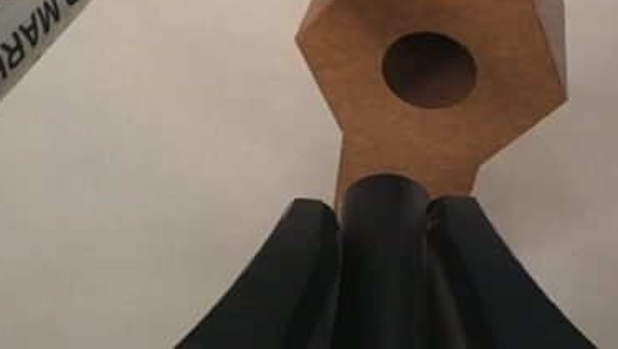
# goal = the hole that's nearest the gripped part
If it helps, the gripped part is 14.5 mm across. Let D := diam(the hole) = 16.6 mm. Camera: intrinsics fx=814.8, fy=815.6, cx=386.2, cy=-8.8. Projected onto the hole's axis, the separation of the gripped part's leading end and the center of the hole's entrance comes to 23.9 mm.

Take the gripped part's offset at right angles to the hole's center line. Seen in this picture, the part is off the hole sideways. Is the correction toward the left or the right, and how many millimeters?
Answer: Toward the right, 2.3 mm

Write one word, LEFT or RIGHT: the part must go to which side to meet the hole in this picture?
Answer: RIGHT

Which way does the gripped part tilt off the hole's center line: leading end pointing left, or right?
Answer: Left

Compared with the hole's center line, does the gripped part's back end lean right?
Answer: Yes

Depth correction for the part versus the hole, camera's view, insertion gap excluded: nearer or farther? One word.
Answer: nearer

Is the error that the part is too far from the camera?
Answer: Yes

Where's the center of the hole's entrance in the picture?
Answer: [429, 71]

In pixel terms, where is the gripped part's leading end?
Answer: [386, 206]

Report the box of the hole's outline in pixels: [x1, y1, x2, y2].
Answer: [381, 31, 477, 109]

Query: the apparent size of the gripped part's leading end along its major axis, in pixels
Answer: 94

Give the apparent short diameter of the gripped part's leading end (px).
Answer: 66

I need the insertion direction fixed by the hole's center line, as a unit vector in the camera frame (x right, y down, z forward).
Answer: [0.16, -0.52, 0.84]

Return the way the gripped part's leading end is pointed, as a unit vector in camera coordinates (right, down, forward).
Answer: [0.01, -0.53, 0.85]

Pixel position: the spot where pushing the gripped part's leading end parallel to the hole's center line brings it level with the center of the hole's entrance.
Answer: [408, 107]
